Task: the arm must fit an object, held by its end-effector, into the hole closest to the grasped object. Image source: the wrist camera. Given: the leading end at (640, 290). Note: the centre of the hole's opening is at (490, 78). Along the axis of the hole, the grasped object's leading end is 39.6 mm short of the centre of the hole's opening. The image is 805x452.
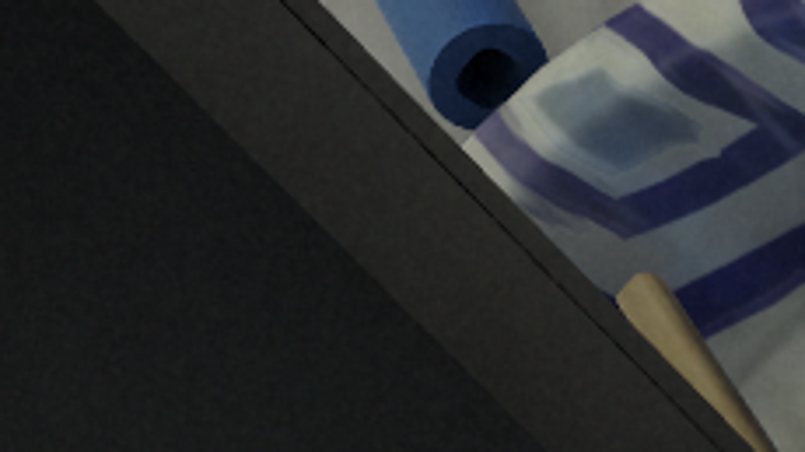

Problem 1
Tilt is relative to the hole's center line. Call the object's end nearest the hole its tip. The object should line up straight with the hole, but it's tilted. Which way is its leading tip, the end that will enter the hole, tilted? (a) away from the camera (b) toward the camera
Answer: b
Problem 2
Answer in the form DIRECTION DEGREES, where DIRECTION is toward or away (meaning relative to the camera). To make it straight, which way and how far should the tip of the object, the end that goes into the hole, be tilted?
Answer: away 3.0
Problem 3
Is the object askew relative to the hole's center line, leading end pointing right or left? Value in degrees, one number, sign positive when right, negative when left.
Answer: -2.2
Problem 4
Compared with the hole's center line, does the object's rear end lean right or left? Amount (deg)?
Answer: right, 2.2°
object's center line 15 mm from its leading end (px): (704, 387)
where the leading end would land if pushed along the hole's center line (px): (505, 64)
